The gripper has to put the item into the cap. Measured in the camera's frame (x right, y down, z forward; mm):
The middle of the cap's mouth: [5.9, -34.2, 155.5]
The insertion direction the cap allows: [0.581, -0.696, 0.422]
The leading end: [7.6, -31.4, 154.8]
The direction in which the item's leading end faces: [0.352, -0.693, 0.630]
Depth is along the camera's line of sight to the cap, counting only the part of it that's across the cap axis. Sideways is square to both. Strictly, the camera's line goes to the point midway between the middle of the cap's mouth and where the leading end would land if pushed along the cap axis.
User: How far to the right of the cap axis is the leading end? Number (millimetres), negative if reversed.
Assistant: +3
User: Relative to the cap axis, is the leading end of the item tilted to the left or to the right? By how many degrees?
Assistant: left, 8°
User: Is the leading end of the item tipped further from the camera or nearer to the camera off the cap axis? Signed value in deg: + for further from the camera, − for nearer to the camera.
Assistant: +16
